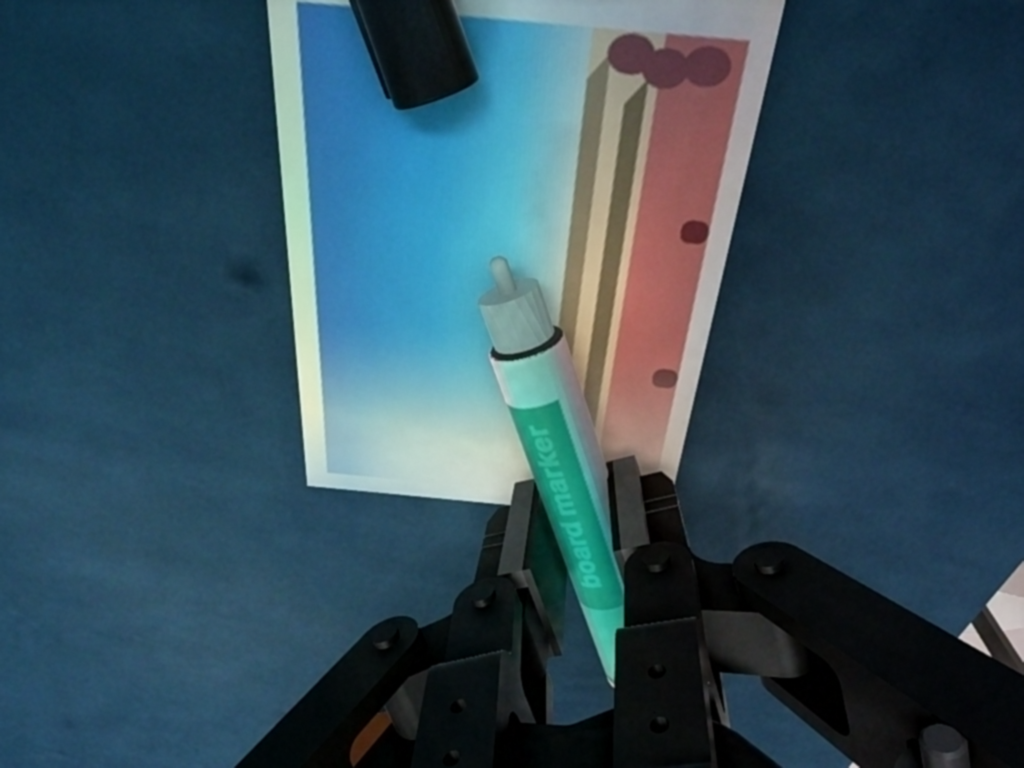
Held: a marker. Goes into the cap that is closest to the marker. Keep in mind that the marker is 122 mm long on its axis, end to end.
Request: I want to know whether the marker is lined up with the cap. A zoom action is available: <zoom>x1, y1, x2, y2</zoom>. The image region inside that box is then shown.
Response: <zoom>210, 0, 770, 560</zoom>
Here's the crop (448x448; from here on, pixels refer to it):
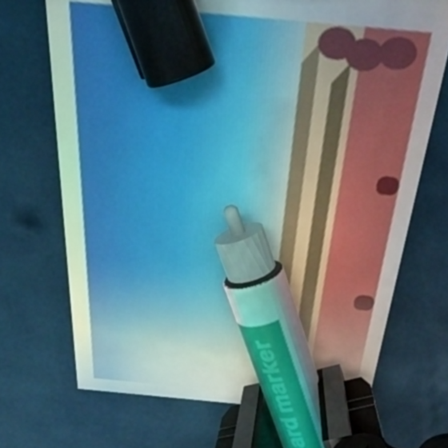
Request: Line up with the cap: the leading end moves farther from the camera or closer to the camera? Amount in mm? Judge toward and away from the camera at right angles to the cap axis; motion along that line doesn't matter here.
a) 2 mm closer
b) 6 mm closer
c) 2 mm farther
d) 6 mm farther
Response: d
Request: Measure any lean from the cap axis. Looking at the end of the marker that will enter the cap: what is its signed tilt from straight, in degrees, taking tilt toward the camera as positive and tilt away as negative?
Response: -4°
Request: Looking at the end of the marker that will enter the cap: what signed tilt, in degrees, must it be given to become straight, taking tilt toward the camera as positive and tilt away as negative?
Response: 4°
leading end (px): (228, 205)
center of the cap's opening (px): (182, 76)
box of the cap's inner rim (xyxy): [153, 65, 211, 87]
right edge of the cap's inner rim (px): (211, 65)
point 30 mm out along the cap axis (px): (224, 196)
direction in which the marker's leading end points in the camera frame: [-0.31, -0.86, -0.41]
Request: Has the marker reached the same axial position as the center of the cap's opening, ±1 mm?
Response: no
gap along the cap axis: 30 mm
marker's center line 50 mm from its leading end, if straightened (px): (285, 366)
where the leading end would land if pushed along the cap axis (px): (185, 78)
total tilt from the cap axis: 4°
